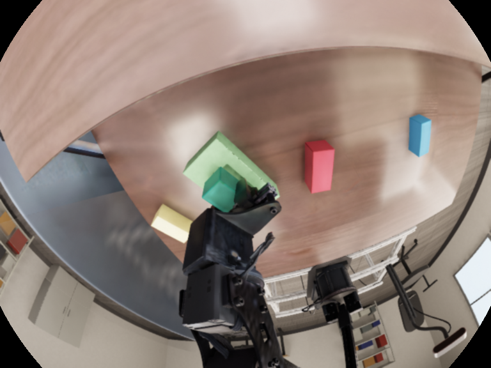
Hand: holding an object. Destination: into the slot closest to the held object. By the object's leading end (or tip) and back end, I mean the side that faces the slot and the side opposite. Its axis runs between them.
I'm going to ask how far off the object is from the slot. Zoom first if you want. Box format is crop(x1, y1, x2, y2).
crop(190, 140, 300, 250)
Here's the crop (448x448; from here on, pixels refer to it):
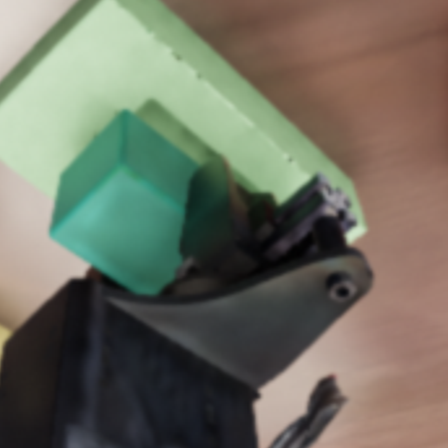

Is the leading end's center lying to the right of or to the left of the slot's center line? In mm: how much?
Left, 5.3 mm

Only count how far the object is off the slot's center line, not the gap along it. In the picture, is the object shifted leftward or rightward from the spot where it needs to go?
It's shifted leftward.

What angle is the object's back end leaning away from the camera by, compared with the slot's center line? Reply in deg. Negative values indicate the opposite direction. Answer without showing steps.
-1

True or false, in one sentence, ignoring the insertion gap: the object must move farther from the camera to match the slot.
True, it must move farther from the camera.

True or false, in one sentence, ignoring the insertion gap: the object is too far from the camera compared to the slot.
False, it is not too far from the camera.

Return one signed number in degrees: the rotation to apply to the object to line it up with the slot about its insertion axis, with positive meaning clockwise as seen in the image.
2

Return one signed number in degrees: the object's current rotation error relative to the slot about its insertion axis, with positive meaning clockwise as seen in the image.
-2
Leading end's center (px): (173, 201)
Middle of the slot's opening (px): (192, 194)
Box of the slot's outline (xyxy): [79, 96, 298, 276]
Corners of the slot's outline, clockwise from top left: (79, 162), (151, 96), (298, 223), (226, 276)
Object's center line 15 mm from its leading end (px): (174, 233)
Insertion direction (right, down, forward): [-0.05, -0.56, 0.83]
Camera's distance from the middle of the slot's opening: 22.7 cm
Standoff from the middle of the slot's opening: 7.5 mm
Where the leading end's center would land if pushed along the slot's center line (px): (173, 186)
